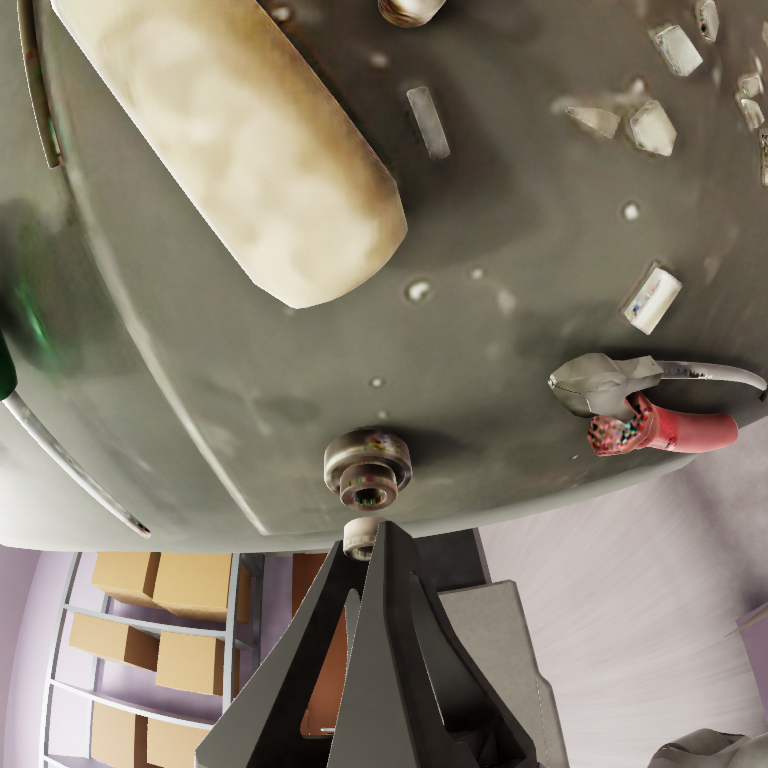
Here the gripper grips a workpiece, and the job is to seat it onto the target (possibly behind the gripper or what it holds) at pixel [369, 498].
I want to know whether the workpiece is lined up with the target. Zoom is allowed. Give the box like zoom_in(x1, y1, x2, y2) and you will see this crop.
zoom_in(290, 420, 420, 550)
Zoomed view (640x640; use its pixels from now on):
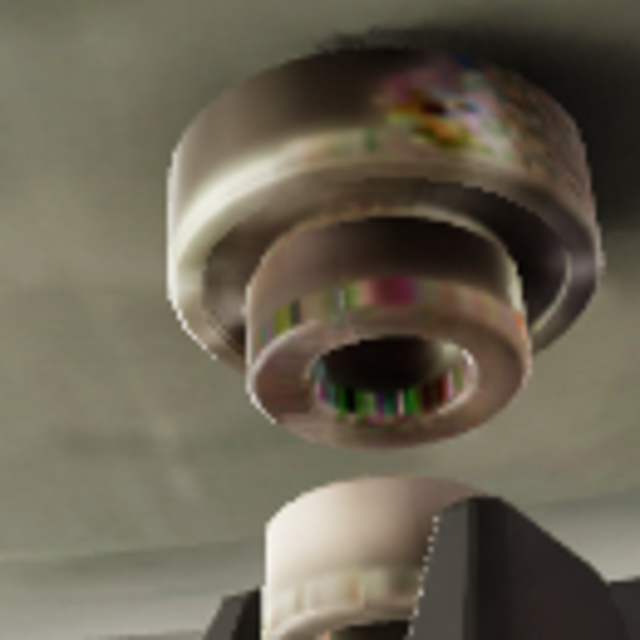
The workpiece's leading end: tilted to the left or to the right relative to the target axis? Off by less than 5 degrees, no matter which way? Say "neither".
neither
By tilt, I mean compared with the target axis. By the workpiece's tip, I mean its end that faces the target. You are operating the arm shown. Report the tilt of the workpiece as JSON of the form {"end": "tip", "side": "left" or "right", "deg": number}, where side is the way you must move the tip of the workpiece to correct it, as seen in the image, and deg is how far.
{"end": "tip", "side": "left", "deg": 4}
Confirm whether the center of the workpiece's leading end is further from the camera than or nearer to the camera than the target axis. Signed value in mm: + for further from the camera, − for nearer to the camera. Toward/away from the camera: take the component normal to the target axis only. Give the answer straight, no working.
-2.8
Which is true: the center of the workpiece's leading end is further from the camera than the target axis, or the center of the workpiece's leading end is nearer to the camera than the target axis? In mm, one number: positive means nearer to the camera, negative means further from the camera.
2.8
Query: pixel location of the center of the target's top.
(390, 387)
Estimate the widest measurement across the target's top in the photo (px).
286
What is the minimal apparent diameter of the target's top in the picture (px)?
146
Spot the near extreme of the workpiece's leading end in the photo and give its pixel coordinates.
(392, 466)
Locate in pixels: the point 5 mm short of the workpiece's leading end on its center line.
(398, 601)
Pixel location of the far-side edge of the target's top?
(396, 456)
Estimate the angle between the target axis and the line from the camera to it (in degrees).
59
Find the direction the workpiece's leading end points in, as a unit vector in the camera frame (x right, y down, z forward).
[-0.03, -0.65, 0.76]
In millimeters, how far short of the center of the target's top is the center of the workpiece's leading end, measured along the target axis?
12.2 mm
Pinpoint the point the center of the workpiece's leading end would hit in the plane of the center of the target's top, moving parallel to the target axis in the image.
(383, 365)
